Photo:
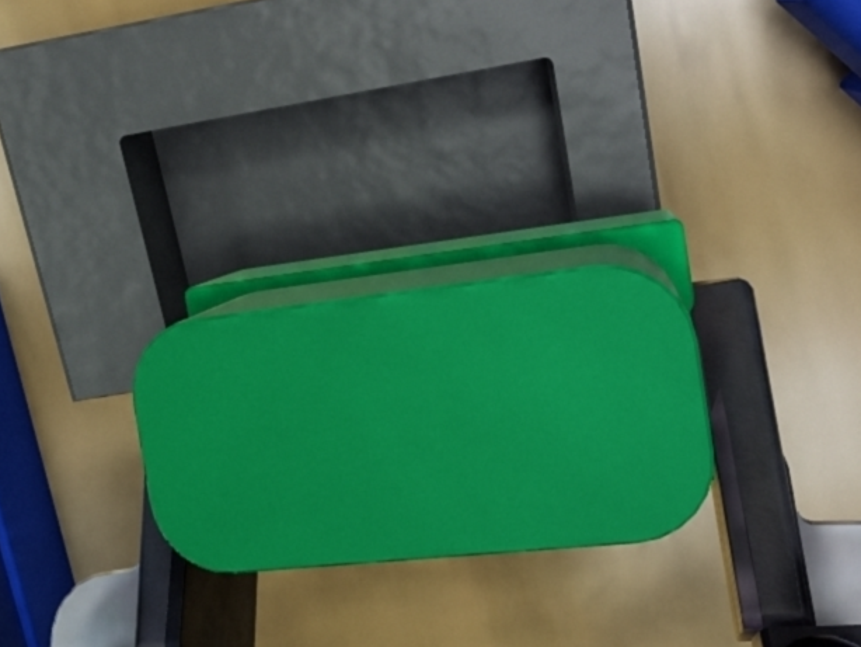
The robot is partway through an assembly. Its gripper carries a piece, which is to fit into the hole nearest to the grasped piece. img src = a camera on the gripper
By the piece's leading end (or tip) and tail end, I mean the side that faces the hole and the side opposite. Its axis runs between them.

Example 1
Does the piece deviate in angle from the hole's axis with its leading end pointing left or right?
right
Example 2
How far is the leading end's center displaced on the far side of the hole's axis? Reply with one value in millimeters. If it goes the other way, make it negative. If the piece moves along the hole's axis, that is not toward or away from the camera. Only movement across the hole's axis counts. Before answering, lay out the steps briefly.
Leading end at (460, 348), hole at (351, 206)
Gap along the axis ≈ 8.3 mm
Pushed straight in, it lands at (461, 329)
Its miss has a component of 91.5 px away from the camera
Scale that way ≈ 6.45 px/mm
Offset = 91.5 / 6.45 = 14.2 mm
=> 14.2
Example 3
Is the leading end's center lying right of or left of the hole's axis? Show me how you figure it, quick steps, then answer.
Leading end at (460, 348), hole at (351, 206)
Gap along the axis ≈ 8.3 mm
Pushed straight in, it lands at (461, 329)
Its miss has a component of 136.9 px right
Scale that way ≈ 6.7 px/mm
Offset = 136.9 / 6.7 = 20.4 mm
=> right
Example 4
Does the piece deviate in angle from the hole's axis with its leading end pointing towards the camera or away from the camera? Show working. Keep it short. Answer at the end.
If it were straight, the piece would be seen about 20° from end-on
It's seen about 14° from end-on
Its tail end leans 20 - 14 = 6° towards the camera, so its leading end points away from the camera
=> away
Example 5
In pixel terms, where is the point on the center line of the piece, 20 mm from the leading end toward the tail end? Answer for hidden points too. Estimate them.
(437, 382)
